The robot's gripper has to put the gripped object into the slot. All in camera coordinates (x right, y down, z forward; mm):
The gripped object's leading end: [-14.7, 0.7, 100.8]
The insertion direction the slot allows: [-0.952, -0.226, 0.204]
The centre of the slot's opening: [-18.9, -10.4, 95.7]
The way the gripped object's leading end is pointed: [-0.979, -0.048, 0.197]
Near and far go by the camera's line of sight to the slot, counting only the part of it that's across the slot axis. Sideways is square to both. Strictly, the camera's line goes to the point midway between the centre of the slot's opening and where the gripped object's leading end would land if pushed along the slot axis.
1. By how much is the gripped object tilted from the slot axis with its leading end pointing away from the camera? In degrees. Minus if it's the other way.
0

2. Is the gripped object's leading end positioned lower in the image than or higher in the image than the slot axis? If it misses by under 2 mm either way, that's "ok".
lower

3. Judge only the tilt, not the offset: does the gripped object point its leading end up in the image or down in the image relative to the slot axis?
down

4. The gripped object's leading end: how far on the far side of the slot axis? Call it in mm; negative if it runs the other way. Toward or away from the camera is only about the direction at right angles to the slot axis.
+6.2
